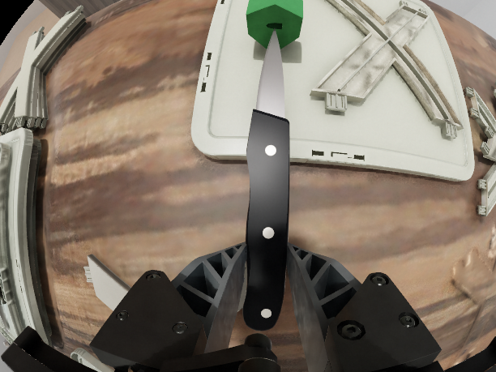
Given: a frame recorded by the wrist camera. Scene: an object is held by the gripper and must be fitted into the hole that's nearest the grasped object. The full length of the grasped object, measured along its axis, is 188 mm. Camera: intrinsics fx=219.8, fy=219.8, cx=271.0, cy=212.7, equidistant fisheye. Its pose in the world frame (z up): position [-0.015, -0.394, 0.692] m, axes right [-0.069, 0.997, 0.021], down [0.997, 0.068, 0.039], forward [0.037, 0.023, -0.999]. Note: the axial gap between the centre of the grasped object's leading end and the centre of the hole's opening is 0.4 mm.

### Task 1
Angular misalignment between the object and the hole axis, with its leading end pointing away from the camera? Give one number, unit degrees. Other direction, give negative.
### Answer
0
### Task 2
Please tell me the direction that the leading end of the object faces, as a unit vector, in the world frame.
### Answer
[-1.00, -0.02, 0.00]
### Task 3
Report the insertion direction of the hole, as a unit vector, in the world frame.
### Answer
[-1.00, 0.00, 0.00]
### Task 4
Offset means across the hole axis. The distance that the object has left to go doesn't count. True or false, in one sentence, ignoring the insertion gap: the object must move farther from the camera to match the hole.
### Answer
False, it must not move farther from the camera.
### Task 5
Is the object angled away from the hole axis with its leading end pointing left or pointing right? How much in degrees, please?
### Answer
Left, 1°
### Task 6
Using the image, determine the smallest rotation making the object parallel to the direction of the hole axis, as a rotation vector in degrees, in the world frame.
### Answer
[0, 0, -1]
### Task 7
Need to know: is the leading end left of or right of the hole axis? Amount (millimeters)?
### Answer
Right, 0.6 mm
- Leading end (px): (274, 28)
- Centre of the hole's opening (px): (274, 25)
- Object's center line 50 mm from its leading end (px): (270, 87)
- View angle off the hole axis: 43°
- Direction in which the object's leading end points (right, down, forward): [0.05, -1.00, -0.04]
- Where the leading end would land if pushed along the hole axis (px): (274, 28)
